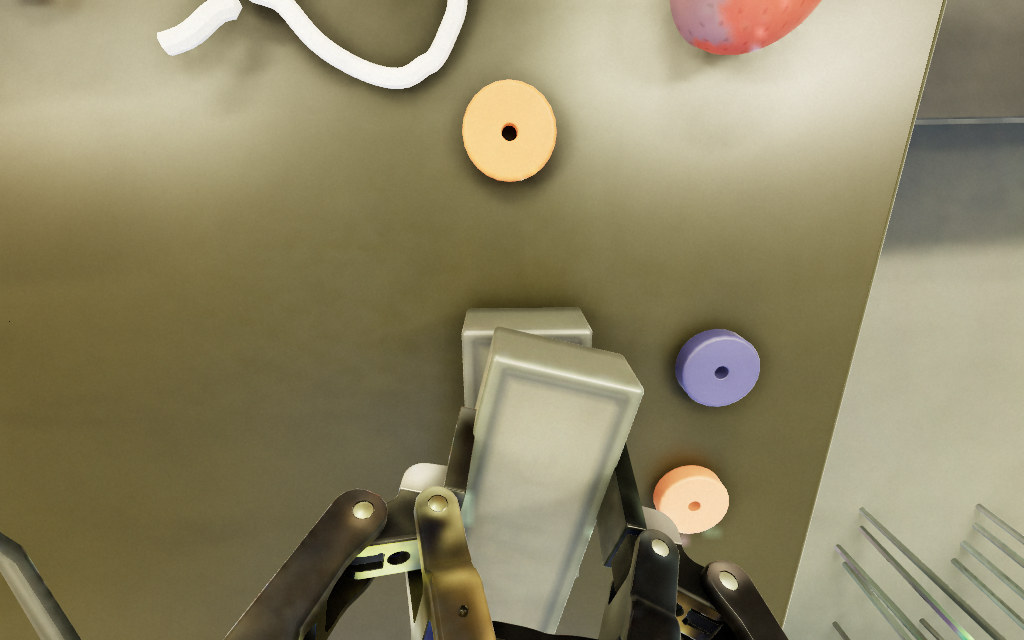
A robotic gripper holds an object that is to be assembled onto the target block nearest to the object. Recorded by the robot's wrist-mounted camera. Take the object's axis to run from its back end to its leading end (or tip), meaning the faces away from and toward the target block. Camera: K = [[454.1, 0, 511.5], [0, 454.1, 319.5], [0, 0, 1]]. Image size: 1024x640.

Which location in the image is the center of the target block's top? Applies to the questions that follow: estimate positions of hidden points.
[526, 468]
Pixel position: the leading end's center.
[520, 475]
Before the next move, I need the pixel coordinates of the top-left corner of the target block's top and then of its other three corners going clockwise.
[460, 330], [593, 329], [579, 579], [471, 582]
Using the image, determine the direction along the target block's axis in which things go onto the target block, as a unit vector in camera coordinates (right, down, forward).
[-0.02, -0.32, 0.95]
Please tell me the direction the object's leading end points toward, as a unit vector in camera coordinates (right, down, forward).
[0.00, -0.31, 0.95]
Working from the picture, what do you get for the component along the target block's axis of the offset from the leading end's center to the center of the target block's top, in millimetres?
3.4 mm
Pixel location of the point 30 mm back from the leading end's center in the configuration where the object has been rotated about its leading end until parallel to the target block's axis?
[523, 529]
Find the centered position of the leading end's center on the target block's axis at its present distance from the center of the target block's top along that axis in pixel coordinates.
[526, 473]
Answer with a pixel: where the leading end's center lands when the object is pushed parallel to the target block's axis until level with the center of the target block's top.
[519, 470]
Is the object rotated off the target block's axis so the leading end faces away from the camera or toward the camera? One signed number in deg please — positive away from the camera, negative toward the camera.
+1
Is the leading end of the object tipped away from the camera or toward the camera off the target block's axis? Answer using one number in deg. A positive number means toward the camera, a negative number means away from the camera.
-1
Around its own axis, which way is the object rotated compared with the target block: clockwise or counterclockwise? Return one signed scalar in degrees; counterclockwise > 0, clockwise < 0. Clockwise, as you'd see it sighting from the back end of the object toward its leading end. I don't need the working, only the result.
-14
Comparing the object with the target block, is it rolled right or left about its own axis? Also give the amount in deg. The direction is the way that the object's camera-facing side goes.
Right, 14°
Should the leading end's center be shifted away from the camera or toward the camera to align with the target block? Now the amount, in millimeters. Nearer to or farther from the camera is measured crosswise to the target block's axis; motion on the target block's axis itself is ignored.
Toward, 0.6 mm
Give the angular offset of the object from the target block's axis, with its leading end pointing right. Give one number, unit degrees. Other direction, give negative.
+1
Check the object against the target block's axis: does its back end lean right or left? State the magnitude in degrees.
Left, 1°
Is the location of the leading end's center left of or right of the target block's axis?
Left
